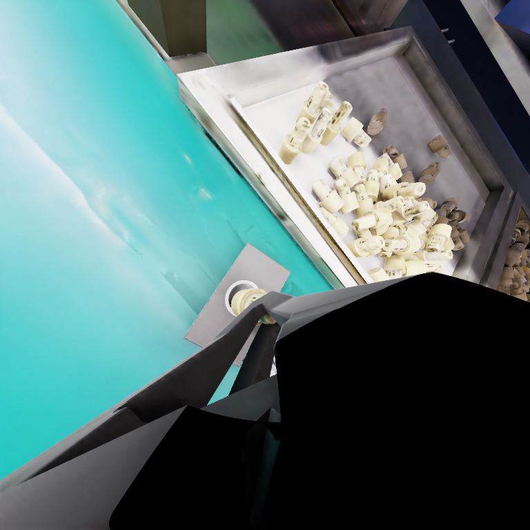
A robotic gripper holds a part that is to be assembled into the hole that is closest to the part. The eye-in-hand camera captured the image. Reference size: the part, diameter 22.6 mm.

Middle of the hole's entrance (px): (243,298)
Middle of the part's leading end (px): (244,303)
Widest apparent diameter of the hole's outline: 31 px
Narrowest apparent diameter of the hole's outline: 29 px
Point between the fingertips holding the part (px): (270,307)
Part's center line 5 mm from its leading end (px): (247,304)
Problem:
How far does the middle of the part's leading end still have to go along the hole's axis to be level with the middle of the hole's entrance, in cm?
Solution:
Hard to tell when looking along the axis: roughly 0.00 to 1.30 cm. A side view would settle it.
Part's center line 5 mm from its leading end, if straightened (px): (245,304)
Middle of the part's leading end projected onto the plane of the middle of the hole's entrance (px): (242,302)
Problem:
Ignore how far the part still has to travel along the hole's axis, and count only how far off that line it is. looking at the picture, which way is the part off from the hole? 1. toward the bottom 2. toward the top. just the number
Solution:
1
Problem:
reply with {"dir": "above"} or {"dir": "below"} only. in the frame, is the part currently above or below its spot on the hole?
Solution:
{"dir": "below"}
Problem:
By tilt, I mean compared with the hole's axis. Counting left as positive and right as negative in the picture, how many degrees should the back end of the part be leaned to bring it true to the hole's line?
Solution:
11°
